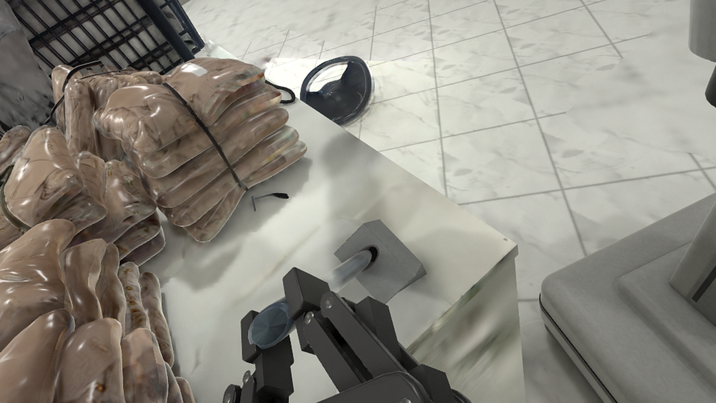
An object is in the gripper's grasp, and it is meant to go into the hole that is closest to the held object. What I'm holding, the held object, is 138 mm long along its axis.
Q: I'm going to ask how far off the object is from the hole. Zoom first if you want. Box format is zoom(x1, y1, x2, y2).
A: zoom(310, 190, 410, 290)
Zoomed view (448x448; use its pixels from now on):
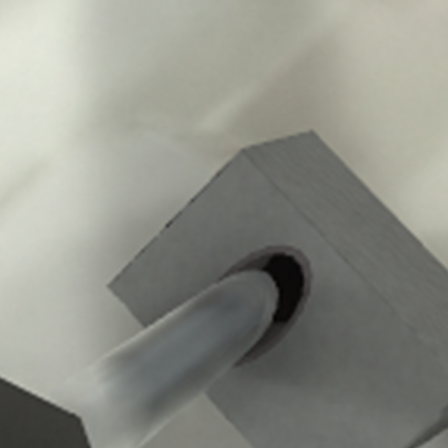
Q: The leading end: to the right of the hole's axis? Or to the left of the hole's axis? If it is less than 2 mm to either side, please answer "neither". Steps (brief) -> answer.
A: Leading end at [230, 319], hole at [252, 306]
Gap along the axis ≈ 3.3 mm
Pushed straight in, it lands at [235, 315]
Its miss has a component of 17.2 px left
Scale that way ≈ 5.98 px/mm
Offset = 17.2 / 5.98 = 2.9 mm
Answer: left
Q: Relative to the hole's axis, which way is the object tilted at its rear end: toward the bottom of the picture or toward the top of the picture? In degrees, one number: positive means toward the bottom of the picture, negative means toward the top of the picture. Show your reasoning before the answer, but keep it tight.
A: Leading end at [230, 319]
50 mm back along its center line: [139, 387]
If it were straight, that would be at [133, 382]
The difference has a component of 5.1 px toward the bottom of the picture
At about 7.69 px/mm, that's 5.1 / 7.69 = 0.7 mm
Its rear end leans asin(0.7 / 50) = 1° that way, so its leading end points toward the top of the picture
Answer: 1
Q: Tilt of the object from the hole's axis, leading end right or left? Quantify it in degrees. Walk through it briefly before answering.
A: Leading end at [230, 319]
50 mm back along its center line: [139, 387]
If it were straight, that would be at [133, 382]
The difference has a component of 5.6 px right
At about 7.29 px/mm, that's 5.6 / 7.29 = 0.8 mm
Its rear end leans asin(0.8 / 50) = 1° that way, so its leading end points left
Answer: 1° left
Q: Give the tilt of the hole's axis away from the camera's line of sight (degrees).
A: 17
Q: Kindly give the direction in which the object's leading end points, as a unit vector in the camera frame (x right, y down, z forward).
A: [0.25, -0.02, 0.97]
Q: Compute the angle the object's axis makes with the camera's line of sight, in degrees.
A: 17
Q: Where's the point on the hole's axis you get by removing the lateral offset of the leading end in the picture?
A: [247, 309]
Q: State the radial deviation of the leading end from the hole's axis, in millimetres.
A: 3.3
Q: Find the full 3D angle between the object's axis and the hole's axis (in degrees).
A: 1
